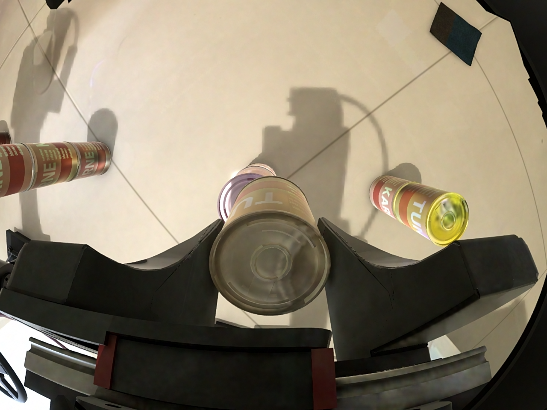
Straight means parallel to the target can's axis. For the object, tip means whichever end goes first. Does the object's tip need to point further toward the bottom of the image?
Yes
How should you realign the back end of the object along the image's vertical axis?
Tilt it up
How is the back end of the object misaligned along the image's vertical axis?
Tilted down
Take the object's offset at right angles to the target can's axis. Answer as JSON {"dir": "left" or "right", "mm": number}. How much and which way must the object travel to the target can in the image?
{"dir": "left", "mm": 16.5}
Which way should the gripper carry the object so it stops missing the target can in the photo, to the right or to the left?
It should carry it to the left.
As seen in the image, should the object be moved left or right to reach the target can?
Left
